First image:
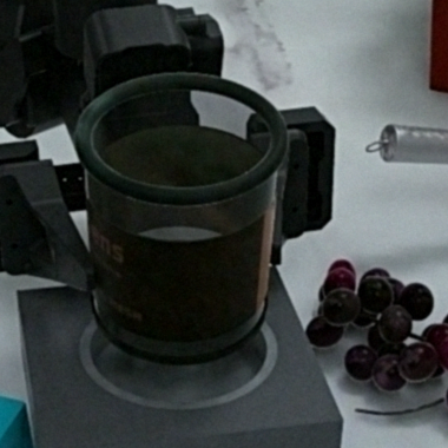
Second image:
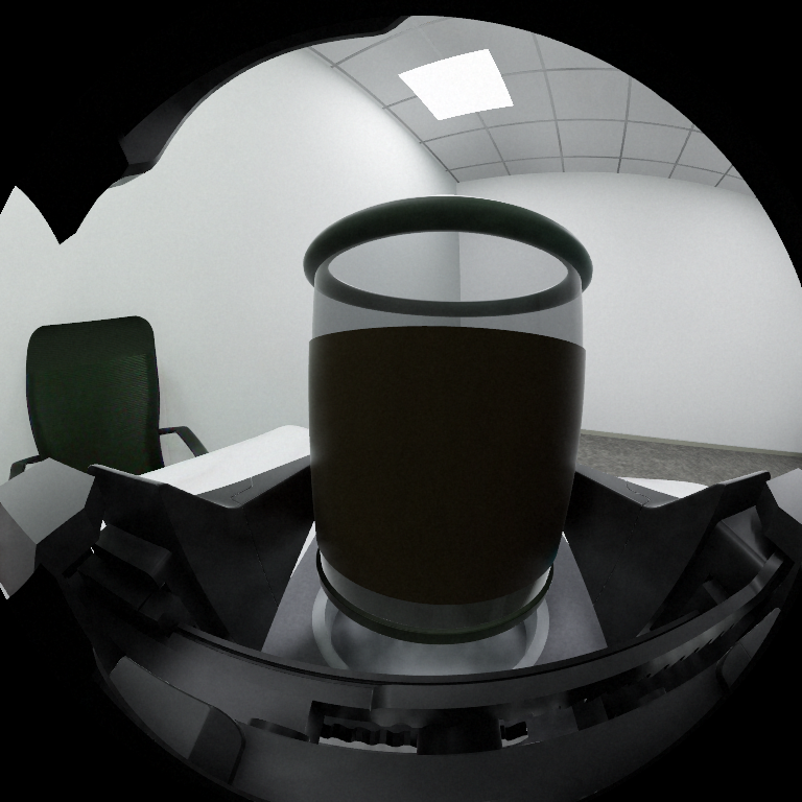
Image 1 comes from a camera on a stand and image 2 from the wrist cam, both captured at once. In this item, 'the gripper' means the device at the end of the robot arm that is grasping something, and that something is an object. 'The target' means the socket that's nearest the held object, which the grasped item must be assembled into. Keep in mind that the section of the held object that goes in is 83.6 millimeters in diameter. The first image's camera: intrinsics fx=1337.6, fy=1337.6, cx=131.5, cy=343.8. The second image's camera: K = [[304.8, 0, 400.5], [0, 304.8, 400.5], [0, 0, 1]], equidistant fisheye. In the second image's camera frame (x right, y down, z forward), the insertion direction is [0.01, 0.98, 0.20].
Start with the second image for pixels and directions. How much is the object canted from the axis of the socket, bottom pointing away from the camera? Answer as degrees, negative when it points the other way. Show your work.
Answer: Bottom at (435, 560)
50 mm back along its center line: (444, 424)
If it were straight, that would be at (441, 429)
The difference has a component of 6.0 px away from the camera
At about 0.91 px/mm, that's 6.0 / 0.91 = 6.6 mm
Its rear end leans asin(6.6 / 50) = 8° that way, so its bottom points towards the camera
Answer: -8
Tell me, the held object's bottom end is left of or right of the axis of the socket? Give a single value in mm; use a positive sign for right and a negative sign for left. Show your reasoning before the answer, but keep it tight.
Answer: Bottom at (435, 560), socket at (432, 605)
Gap along the axis ≈ 25.4 mm
Pushed straight in, it lands at (431, 604)
Its miss has a component of 0.3 px left
Scale that way ≈ 2.47 px/mm
Offset = 0.3 / 2.47 = 0.1 mm
Answer: -0.1
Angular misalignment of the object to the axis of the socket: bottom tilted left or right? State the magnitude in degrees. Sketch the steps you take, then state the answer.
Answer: Bottom at (435, 560)
50 mm back along its center line: (444, 424)
If it were straight, that would be at (441, 429)
The difference has a component of 2.7 px right
At about 3.26 px/mm, that's 2.7 / 3.26 = 0.8 mm
Its rear end leans asin(0.8 / 50) = 1° that way, so its bottom points left
Answer: Left, 1°
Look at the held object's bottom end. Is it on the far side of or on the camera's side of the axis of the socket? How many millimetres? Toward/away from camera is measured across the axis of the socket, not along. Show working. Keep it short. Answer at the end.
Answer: The second image: bottom at (435, 560), socket at (432, 605)
The first image: bottom at (179, 304), socket at (178, 346)
Let g be the gap along the axis, d the offset away from the second image's camera, and s the offset to the right in the second image
s ≈ -0.1 mm
In the second image it looks 16.8 mm out along the axis: 0.65 g + 0.76 d = 16.8
In the first image it looks 20.1 mm out along the axis: 0.8 g - 0.59 d - 0.08 s = 20.1
Solving: g = 25.4 mm, d = 0.4 mm
Answer: Far side, 0.4 mm
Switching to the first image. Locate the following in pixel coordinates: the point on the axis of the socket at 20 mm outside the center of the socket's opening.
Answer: (178, 312)
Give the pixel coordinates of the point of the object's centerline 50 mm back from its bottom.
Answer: (180, 222)
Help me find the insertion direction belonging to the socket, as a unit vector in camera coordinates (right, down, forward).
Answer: [0.01, 0.80, 0.60]
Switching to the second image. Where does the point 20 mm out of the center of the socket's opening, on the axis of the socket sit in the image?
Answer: (434, 571)
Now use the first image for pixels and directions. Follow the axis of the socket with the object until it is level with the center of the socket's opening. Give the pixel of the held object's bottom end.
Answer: (178, 346)
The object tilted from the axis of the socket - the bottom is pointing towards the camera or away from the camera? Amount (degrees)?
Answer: Away, 8°
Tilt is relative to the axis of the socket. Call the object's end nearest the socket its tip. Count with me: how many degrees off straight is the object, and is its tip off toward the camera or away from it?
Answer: 8 degrees, away from the camera.
